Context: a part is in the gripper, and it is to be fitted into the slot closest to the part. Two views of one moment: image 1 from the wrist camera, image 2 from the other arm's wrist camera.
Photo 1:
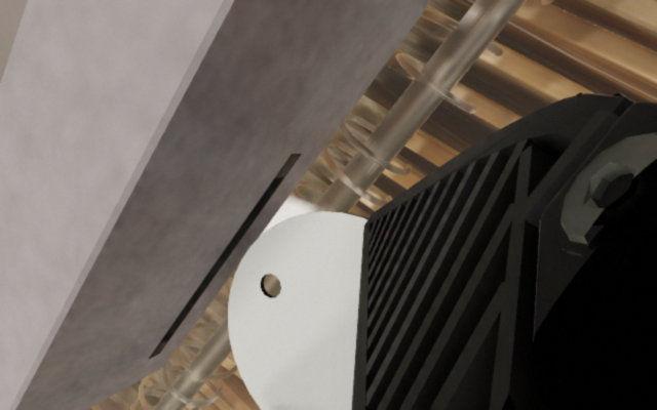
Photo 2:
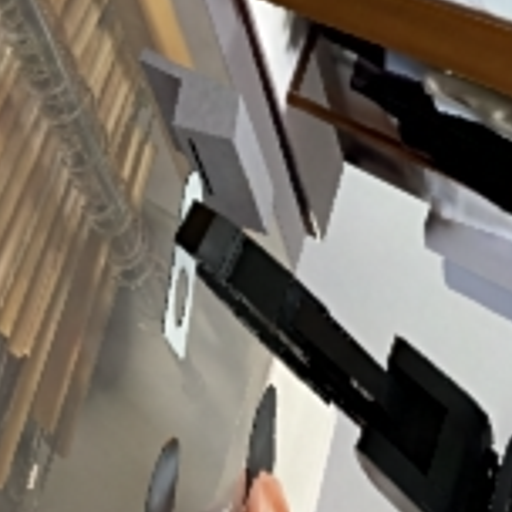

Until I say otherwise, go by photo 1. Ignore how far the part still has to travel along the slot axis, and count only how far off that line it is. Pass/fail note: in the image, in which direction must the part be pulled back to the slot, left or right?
Left
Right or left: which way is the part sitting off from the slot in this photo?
right
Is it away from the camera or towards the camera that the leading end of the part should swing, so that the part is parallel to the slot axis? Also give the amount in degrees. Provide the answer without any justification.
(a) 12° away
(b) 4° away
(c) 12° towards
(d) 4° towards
d
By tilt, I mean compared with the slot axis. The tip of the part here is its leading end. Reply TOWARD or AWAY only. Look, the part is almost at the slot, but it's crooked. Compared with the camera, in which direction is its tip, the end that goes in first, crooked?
AWAY
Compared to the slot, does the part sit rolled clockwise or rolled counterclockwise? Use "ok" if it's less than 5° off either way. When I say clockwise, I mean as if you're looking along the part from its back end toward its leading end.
ok
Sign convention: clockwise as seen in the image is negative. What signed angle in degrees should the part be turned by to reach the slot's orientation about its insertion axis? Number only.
2
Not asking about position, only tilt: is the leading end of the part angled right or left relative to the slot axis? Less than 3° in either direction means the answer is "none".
Left
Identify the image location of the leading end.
x=243, y=259
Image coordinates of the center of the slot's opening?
x=215, y=268
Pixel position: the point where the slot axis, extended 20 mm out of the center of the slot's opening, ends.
x=276, y=340
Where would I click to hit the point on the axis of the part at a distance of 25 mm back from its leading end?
x=331, y=337
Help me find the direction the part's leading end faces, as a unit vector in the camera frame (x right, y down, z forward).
[-0.76, -0.57, 0.31]
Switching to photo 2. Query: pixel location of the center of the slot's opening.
x=201, y=167
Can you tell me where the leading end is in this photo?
x=197, y=174
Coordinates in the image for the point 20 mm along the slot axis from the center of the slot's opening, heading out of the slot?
x=195, y=201
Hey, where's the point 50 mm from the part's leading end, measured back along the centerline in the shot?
x=184, y=266
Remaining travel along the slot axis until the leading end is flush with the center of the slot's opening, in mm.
2 mm
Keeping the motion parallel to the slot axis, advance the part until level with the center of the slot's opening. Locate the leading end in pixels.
x=198, y=170
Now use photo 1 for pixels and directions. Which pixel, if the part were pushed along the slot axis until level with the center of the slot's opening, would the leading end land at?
x=236, y=251
